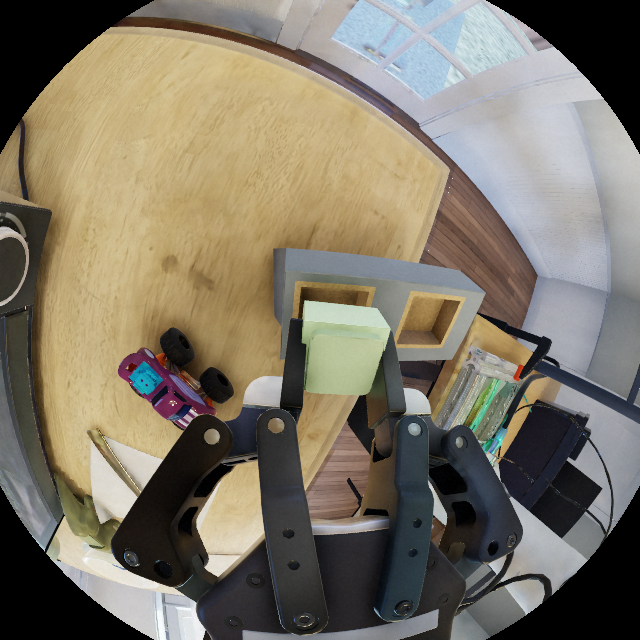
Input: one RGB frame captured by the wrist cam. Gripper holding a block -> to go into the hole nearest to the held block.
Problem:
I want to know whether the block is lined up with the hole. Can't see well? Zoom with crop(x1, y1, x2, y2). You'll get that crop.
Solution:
crop(260, 260, 420, 420)
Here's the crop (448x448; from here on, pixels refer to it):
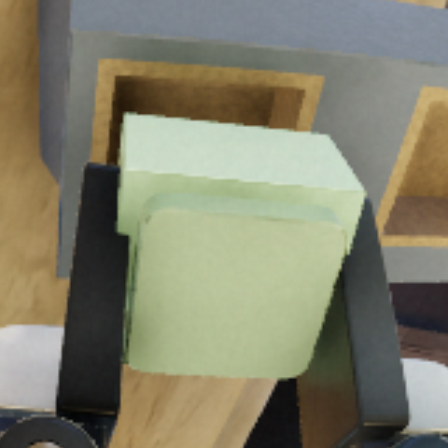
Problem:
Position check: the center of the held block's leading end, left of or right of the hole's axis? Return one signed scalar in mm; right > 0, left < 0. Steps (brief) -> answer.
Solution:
Leading end at [213, 214], hole at [198, 162]
Gap along the axis ≈ 14.7 mm
Pushed straight in, it lands at [200, 162]
Its miss has a component of 1.5 px right
Scale that way ≈ 5.67 px/mm
Offset = 1.5 / 5.67 = 0.3 mm
Final answer: 0.3
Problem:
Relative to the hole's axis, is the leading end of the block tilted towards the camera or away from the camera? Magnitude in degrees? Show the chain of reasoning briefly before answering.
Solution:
If it were straight, the block would be seen about 40° from end-on
It's seen about 30° from end-on
Its back end leans 40 - 30 = 10° towards the camera, so its leading end points away from the camera
Final answer: away, 10°
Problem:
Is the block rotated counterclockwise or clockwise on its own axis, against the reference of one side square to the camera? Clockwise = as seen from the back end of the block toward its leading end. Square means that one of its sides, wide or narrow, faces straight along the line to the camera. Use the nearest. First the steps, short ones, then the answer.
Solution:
Across its leading end, its midline runs from [113, 205] to [307, 222]
Square to the camera, that would run from [116, 236] to [309, 192]
So it's rolled about 21° clockwise
Final answer: clockwise
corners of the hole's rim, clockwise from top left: [115, 74], [306, 89], [267, 233], [100, 228]
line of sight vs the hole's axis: 36°
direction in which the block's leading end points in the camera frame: [-0.06, -0.43, 0.90]
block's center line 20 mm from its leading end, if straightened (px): [234, 305]
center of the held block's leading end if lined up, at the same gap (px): [211, 214]
